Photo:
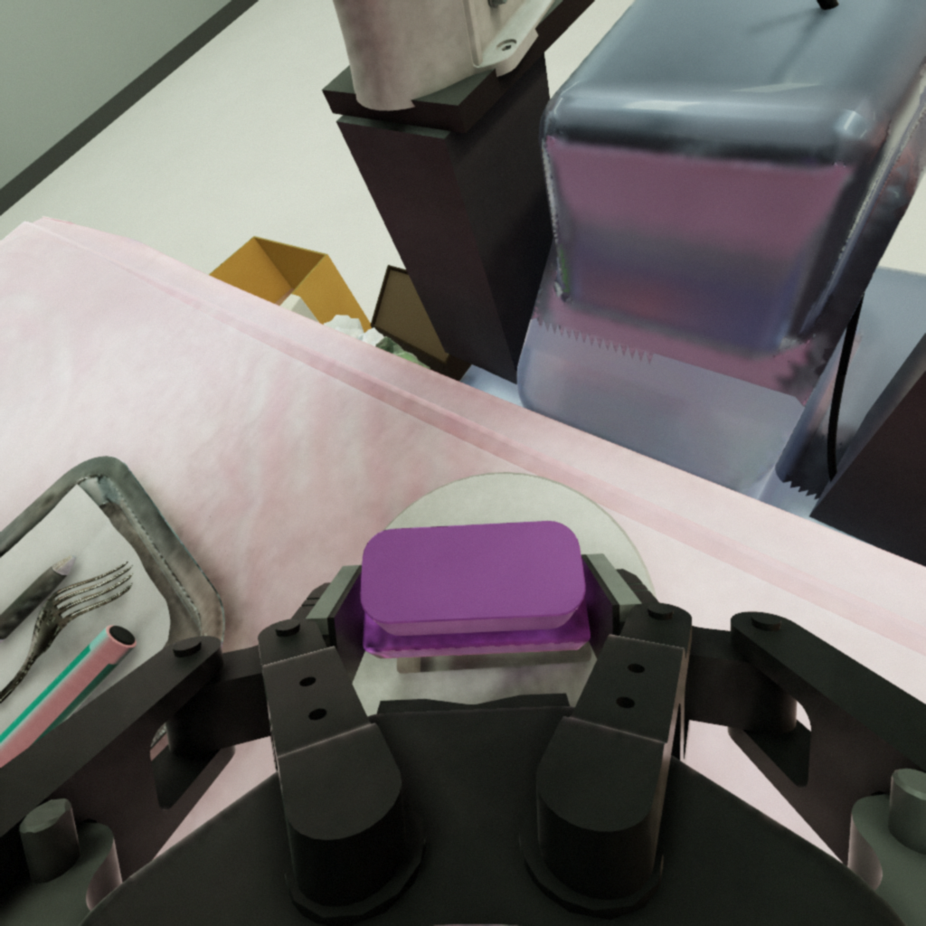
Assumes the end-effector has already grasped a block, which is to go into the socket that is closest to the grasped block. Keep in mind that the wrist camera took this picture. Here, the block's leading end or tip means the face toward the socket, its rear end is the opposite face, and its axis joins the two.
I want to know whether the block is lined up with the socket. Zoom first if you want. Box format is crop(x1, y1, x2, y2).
crop(240, 420, 660, 840)
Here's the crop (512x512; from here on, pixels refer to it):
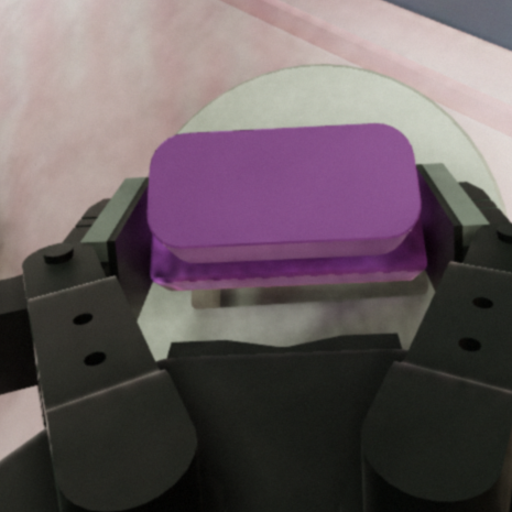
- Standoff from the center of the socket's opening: 1.16 cm
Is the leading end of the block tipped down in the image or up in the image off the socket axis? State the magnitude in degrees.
Up, 2°
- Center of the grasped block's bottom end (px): (286, 222)
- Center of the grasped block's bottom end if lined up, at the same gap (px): (291, 229)
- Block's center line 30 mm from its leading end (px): (283, 193)
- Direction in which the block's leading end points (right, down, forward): [0.05, 0.46, 0.89]
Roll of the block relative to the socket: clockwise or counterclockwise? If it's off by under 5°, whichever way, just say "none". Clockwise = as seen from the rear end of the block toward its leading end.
none
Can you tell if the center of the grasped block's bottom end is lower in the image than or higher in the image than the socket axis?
Higher
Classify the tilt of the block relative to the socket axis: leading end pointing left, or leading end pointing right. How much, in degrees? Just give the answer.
Left, 14°
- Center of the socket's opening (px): (301, 238)
